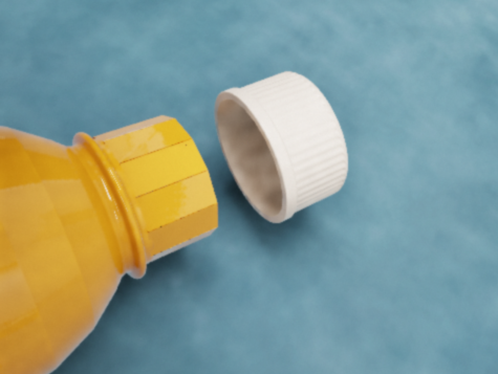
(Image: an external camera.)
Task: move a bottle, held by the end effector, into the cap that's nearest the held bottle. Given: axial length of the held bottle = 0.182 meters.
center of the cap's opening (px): (248, 158)
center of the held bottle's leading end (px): (186, 175)
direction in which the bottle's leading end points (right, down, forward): [0.74, -0.33, 0.58]
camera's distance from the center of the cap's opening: 19.0 cm
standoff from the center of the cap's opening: 17.6 mm
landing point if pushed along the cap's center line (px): (243, 151)
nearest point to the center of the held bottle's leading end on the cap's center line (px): (191, 183)
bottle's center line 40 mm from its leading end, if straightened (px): (31, 240)
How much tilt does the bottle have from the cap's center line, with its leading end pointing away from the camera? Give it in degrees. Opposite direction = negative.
4
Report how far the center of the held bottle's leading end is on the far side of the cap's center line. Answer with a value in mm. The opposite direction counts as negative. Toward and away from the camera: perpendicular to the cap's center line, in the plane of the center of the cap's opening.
1.2
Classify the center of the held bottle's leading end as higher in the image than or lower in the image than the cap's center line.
higher
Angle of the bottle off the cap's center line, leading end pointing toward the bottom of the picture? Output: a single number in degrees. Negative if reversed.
1
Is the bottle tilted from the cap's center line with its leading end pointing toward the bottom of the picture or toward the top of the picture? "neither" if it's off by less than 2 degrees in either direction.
neither
